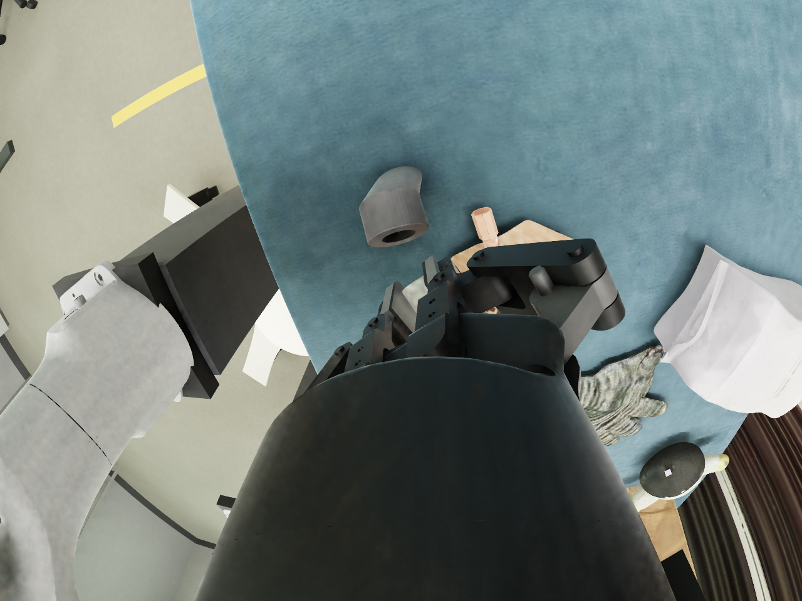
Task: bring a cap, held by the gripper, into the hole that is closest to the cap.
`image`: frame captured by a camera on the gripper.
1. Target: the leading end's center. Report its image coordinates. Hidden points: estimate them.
(415, 281)
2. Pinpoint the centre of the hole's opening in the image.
(398, 236)
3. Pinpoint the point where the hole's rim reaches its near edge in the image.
(397, 231)
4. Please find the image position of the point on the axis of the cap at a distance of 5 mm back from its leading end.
(420, 289)
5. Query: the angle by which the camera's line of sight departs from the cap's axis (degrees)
86°
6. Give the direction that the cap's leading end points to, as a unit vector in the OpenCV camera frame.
[-0.55, -0.83, 0.05]
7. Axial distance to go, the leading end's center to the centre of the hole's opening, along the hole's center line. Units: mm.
26 mm
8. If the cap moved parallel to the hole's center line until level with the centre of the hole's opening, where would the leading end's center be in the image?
(402, 235)
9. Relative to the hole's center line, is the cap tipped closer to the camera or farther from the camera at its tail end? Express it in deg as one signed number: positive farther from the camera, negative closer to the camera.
4
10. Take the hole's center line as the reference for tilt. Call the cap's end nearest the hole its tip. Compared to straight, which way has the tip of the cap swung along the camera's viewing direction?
Toward the camera
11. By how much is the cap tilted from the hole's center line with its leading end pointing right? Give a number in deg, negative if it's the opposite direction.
-19
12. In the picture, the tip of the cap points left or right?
left
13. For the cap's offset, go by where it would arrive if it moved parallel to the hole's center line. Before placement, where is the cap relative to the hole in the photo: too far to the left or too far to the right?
It's too far to the right.
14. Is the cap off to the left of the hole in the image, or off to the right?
It's off to the right.
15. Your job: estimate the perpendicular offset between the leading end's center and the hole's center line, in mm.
2 mm
